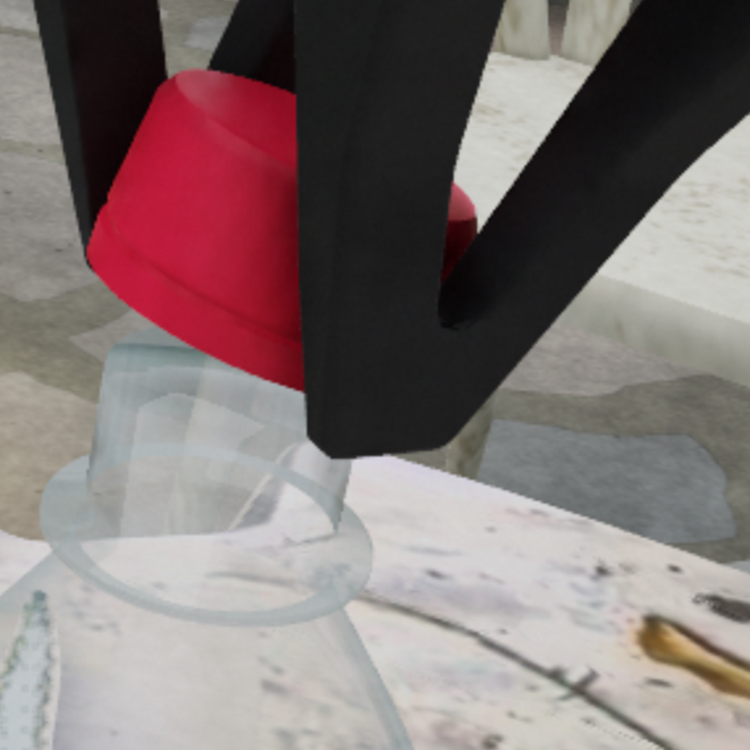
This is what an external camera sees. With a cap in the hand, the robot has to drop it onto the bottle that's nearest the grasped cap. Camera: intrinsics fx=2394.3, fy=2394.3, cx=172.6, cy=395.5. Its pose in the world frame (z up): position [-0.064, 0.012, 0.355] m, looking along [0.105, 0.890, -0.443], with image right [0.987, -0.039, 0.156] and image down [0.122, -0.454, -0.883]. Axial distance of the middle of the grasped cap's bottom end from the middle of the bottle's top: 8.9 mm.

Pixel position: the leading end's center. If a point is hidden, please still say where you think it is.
(246, 315)
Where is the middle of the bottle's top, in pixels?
(235, 381)
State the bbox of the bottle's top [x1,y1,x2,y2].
[104, 323, 363, 446]
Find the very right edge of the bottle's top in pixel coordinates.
(365, 406)
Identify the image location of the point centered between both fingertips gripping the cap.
(258, 359)
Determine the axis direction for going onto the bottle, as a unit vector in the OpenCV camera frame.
[-0.16, 0.88, 0.44]
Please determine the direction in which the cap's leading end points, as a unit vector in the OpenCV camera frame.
[-0.40, 0.86, 0.32]
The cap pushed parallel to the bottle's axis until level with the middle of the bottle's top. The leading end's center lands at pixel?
(229, 400)
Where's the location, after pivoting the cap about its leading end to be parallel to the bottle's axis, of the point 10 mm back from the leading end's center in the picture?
(265, 215)
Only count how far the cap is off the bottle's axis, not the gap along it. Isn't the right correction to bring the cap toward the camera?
No
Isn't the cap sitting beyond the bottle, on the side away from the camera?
No
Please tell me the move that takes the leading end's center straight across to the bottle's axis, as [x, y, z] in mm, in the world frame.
[0.8, 4.2, 0.0]
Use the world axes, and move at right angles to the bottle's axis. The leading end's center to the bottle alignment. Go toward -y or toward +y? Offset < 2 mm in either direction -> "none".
+y
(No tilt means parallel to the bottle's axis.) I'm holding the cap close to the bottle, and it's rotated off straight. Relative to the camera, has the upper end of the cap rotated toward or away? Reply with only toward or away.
away
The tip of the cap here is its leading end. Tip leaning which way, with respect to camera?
Toward the camera.
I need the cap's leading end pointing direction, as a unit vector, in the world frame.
[-0.25, -0.09, -0.96]
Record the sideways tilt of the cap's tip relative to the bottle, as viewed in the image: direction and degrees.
Left, 14°
